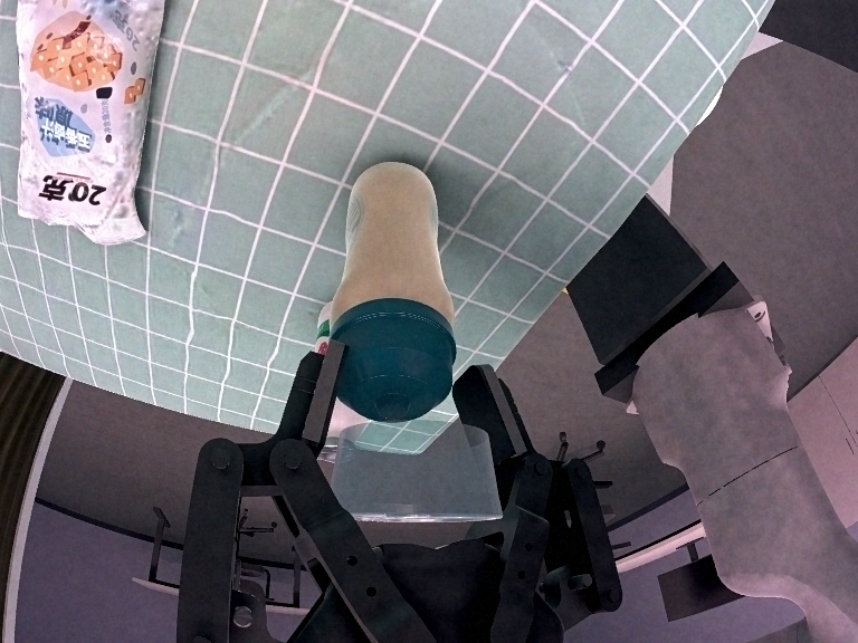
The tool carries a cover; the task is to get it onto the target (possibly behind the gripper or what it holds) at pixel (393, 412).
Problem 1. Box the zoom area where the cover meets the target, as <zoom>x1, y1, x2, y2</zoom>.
<zoom>310, 360, 510, 560</zoom>
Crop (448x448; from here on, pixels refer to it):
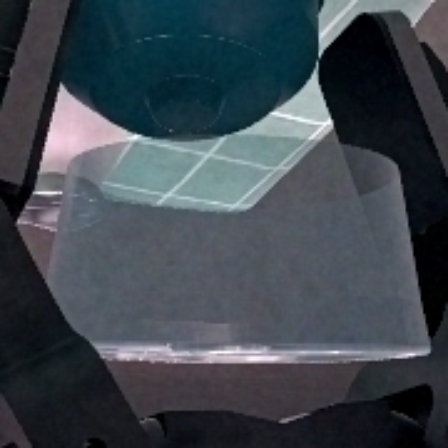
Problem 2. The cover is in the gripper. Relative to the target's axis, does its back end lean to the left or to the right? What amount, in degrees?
Left, 3.6 degrees
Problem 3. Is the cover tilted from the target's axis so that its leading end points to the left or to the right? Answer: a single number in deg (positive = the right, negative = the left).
3.6
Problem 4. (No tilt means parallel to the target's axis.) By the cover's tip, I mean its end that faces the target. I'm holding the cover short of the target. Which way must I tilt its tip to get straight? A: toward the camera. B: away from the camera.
B
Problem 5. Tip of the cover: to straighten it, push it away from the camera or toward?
Away
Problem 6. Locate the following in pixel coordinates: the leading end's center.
[233, 178]
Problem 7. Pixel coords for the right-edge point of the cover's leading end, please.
[397, 177]
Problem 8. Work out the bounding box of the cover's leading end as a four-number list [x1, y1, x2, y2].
[66, 133, 398, 209]
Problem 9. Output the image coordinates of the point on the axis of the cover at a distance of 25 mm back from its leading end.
[232, 350]
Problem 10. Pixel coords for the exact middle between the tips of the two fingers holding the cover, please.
[214, 10]
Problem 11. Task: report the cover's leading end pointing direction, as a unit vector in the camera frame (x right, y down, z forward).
[-0.01, -0.87, 0.49]
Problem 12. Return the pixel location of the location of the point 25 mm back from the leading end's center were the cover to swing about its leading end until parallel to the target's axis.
[244, 342]
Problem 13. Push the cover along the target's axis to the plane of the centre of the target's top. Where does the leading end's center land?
[228, 115]
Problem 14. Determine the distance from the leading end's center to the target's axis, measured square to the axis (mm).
6.4 mm
